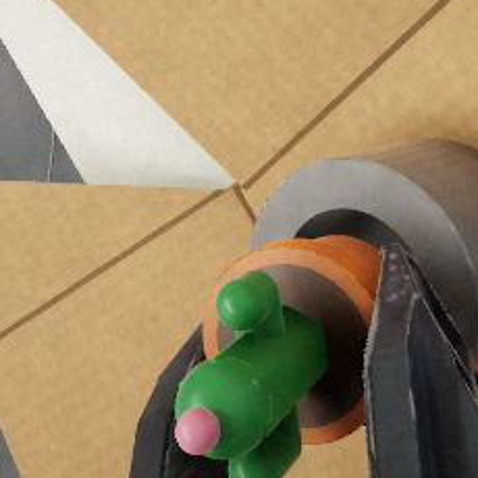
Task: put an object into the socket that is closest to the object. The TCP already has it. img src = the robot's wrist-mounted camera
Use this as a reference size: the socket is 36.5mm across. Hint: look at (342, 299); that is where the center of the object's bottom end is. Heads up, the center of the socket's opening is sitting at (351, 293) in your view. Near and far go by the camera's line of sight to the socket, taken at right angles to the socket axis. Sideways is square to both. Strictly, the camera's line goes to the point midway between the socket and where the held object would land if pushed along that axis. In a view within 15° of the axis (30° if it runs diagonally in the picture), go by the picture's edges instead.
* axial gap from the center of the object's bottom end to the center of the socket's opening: 4.2 mm
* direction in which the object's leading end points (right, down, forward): [0.40, -0.07, 0.91]

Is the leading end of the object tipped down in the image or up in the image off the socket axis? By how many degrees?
up, 7°

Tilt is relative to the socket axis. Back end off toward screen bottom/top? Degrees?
Toward screen bottom, 7°
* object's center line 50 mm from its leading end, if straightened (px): (167, 382)

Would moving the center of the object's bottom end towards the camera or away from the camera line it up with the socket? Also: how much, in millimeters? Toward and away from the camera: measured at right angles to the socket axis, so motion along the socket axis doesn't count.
away, 0.5 mm

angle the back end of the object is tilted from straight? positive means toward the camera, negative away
+14°
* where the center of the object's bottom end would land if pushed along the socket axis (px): (354, 294)
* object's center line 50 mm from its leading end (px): (239, 393)
